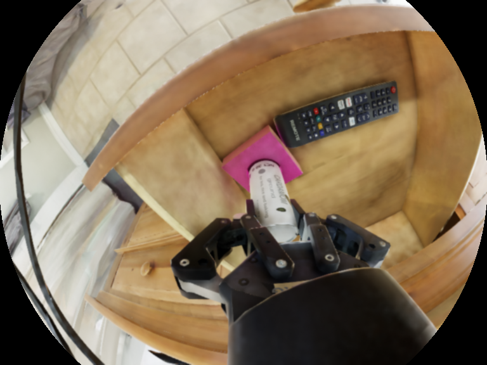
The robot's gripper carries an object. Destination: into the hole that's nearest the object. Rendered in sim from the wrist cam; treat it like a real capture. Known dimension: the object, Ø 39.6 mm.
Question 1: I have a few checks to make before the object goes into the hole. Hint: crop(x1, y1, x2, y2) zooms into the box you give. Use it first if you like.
crop(190, 150, 320, 280)
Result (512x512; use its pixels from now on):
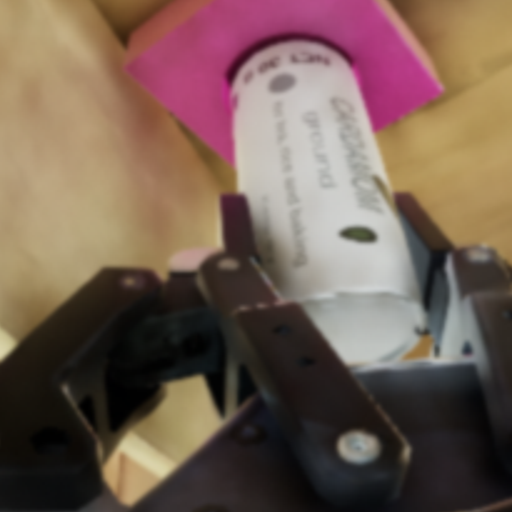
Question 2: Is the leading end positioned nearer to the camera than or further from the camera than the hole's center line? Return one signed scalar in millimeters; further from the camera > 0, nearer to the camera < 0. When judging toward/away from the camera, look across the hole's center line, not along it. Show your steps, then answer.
Leading end at [293, 91], hole at [291, 92]
Gap along the axis ≈ 2.9 mm
Pushed straight in, it lands at [292, 86]
Its miss has a component of 5.6 px nearer to the camera
Scale that way ≈ 2.52 px/mm
Offset = 5.6 / 2.52 = 2.2 mm
=> -2.2
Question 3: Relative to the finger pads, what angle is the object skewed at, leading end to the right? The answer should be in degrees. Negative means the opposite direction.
-1
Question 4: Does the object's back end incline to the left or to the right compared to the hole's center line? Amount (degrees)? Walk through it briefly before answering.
Leading end at [293, 91]
50 mm back along its center line: [316, 210]
If it were straight, that would be at [305, 207]
The difference has a component of 11.0 px to the right
At about 3.86 px/mm, that's 11.0 / 3.86 = 2.8 mm
Its back end leans asin(2.8 / 50) = 3° that way, so its leading end points to the left
=> right, 3 degrees
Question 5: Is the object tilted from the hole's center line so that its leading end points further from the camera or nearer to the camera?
nearer
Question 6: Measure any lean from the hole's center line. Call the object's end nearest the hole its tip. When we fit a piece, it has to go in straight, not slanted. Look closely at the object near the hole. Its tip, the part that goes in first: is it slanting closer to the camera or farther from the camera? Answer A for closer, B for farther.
A
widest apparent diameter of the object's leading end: 125 px
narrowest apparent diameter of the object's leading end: 97 px
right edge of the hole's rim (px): [360, 84]
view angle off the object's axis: 39 degrees
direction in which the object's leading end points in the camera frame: [-0.03, -0.65, 0.76]
